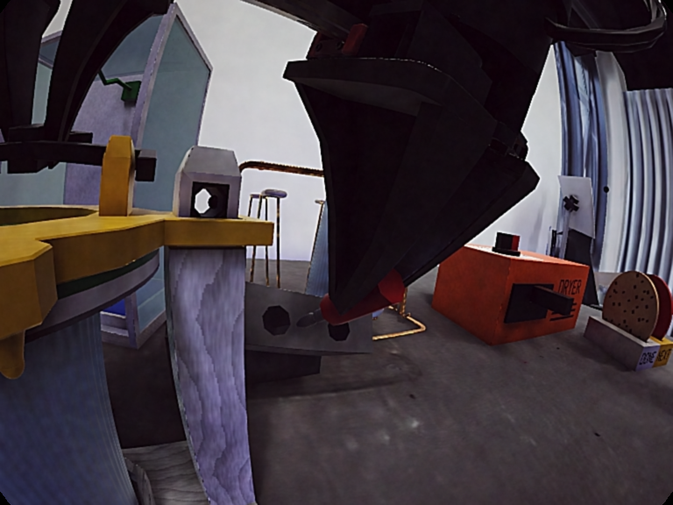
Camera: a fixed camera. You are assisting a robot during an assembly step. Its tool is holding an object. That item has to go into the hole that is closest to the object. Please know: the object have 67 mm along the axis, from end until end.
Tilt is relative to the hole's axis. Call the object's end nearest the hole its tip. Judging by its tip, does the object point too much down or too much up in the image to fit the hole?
down

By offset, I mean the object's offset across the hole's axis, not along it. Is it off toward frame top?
No

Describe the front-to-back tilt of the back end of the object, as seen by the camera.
Leaning away from the camera

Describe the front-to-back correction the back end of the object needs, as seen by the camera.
Leaning toward the camera

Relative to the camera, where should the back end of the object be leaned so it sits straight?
Toward the camera

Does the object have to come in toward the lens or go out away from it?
in

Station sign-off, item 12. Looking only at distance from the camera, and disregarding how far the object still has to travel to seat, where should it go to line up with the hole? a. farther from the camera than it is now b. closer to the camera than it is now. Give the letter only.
b
